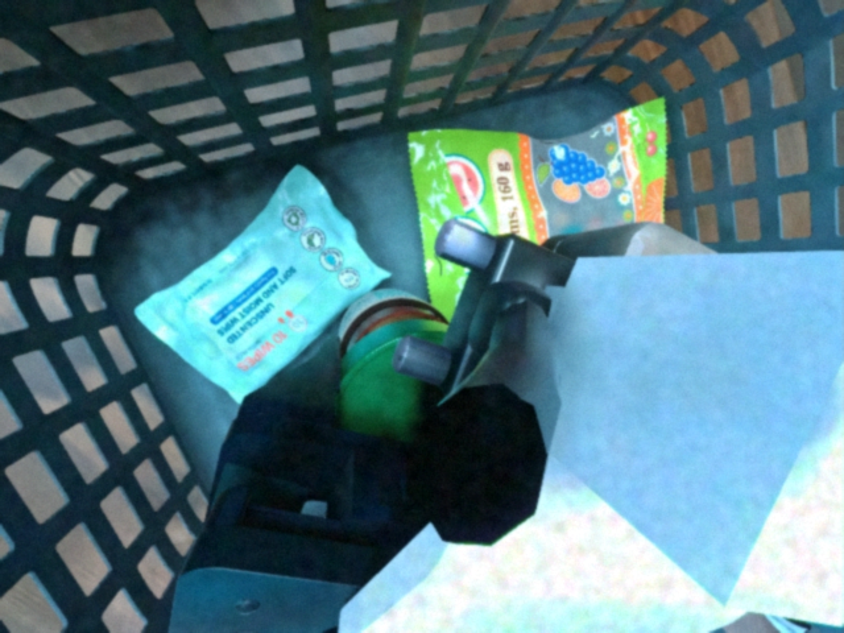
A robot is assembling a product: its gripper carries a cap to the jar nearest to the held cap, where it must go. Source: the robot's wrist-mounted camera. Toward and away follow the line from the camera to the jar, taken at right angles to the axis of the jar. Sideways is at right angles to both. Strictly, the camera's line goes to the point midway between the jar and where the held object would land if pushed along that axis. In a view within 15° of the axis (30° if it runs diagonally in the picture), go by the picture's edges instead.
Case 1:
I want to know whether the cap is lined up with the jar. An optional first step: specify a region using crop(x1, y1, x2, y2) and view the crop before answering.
crop(250, 220, 540, 510)
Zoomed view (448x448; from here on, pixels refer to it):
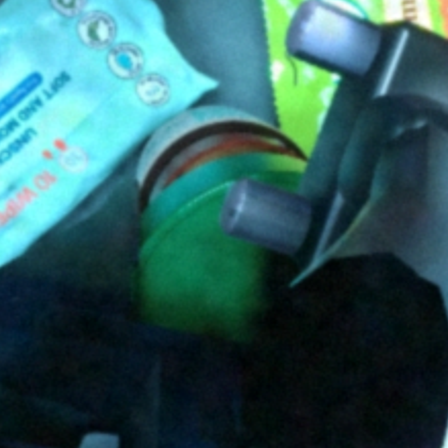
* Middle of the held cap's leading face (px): (254, 284)
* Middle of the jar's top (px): (244, 233)
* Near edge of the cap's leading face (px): (191, 170)
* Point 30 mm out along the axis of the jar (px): (266, 269)
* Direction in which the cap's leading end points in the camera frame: [-0.23, -0.16, 0.96]
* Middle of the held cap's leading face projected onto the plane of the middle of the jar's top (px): (231, 238)
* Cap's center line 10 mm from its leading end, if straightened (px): (263, 302)
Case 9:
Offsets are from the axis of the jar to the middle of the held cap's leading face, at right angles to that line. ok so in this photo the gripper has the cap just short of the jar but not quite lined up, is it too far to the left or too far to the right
too far to the left
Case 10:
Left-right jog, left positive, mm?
-4 mm
